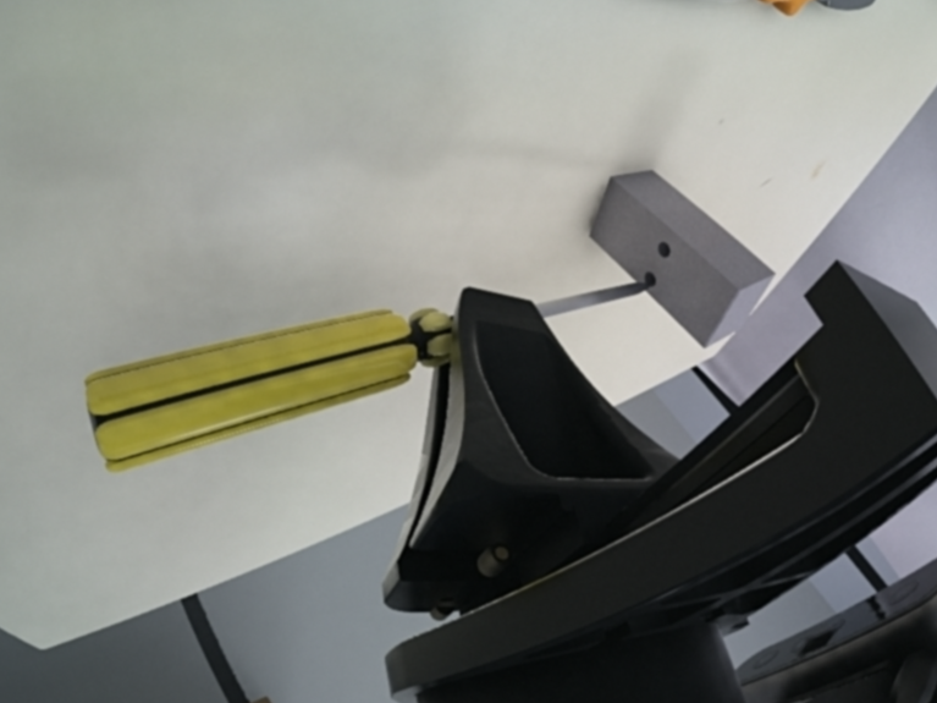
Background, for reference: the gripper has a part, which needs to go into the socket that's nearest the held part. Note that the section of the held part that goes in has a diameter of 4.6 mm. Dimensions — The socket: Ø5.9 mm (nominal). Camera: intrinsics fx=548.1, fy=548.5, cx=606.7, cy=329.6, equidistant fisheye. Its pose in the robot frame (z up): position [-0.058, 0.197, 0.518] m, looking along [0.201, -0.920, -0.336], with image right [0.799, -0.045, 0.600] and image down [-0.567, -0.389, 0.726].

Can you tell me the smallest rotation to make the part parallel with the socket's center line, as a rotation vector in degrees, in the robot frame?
[-1, -2, 13]
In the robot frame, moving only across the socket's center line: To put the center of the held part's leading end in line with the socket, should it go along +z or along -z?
-z
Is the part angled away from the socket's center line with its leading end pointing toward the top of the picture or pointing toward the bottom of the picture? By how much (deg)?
4° down
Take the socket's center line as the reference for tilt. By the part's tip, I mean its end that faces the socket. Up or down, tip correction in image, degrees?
Up 4°
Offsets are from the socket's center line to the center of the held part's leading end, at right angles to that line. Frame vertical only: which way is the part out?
Toward the bottom
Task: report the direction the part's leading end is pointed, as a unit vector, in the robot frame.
[0.74, -0.67, -0.04]
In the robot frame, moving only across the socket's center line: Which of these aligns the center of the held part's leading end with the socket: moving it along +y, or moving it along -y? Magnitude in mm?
1 mm +y
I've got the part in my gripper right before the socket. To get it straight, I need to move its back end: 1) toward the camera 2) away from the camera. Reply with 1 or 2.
2
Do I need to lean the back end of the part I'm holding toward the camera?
No.
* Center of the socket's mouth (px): (650, 279)
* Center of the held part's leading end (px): (648, 285)
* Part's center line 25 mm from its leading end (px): (609, 294)
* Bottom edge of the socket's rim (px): (652, 286)
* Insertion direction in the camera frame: [0.72, -0.30, 0.62]
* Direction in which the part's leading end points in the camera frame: [0.59, -0.19, 0.78]
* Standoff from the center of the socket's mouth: 2 mm
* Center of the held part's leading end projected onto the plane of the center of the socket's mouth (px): (651, 284)
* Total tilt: 13°
